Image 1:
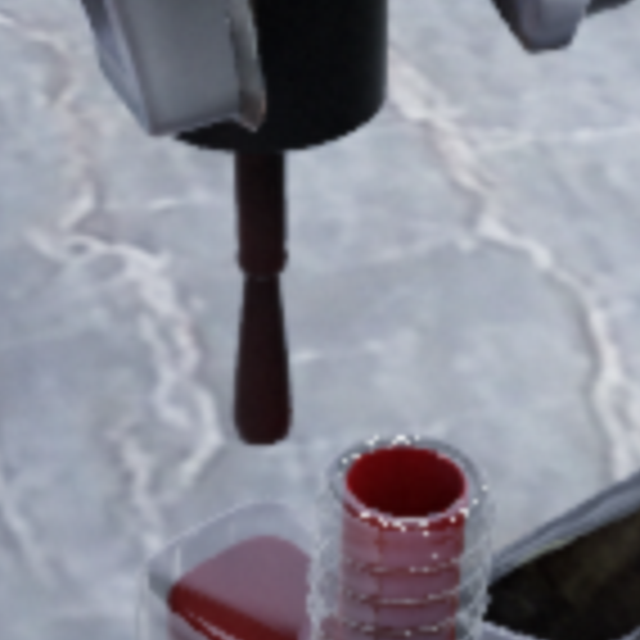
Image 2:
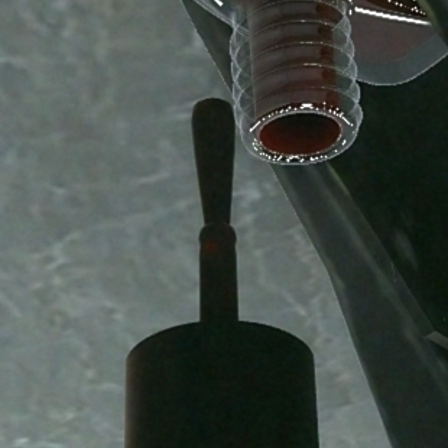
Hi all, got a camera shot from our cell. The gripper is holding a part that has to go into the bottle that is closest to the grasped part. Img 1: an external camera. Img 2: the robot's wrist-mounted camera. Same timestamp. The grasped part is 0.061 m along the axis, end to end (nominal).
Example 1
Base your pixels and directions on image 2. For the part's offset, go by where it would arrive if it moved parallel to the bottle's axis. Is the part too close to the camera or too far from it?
Too close

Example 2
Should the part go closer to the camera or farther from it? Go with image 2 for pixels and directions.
Farther

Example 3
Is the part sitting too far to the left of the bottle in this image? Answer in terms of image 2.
Yes

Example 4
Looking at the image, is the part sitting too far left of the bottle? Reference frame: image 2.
Yes

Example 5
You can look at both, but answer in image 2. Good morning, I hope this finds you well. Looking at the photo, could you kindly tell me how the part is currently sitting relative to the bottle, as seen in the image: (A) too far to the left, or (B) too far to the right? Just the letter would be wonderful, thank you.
A

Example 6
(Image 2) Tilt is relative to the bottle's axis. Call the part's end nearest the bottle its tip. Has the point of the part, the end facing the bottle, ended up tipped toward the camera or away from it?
Away from it
